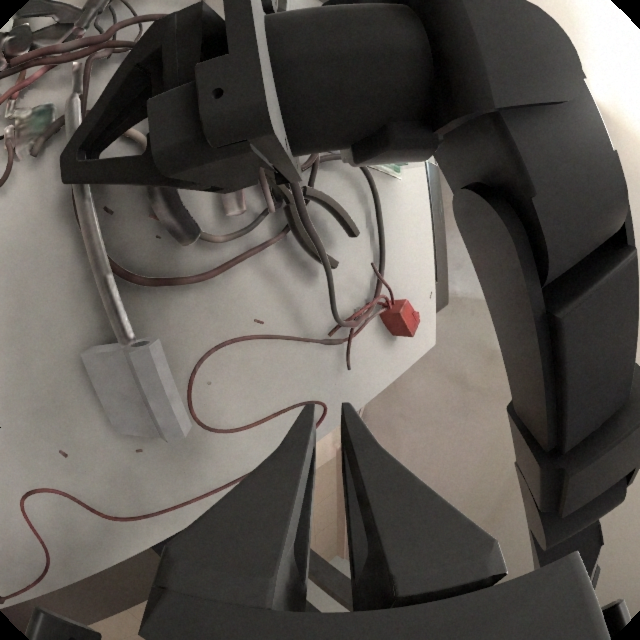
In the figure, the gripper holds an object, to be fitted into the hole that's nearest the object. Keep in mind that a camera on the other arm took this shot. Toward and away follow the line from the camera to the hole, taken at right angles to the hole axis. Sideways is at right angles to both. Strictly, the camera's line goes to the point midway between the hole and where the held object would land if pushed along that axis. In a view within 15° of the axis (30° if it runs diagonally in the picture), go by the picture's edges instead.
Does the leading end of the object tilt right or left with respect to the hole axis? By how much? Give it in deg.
4° right

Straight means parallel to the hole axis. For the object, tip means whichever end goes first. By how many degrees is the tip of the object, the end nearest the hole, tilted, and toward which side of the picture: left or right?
4° to the right

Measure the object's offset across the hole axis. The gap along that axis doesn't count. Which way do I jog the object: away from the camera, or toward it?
away

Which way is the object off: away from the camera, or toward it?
toward

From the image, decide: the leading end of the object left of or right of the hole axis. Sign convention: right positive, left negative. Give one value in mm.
-5

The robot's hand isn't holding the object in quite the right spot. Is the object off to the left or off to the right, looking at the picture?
It's off to the left.

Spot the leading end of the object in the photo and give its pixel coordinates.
x=129, y=346

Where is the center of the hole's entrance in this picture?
x=140, y=343

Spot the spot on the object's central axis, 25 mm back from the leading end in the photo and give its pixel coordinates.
x=109, y=295

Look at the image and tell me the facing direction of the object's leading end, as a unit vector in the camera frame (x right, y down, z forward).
[0.21, 0.92, 0.34]

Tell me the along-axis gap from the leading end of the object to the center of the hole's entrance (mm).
2

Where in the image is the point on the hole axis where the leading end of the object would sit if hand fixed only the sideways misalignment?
x=139, y=340

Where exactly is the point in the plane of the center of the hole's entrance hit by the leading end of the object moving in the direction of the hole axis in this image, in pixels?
x=130, y=349
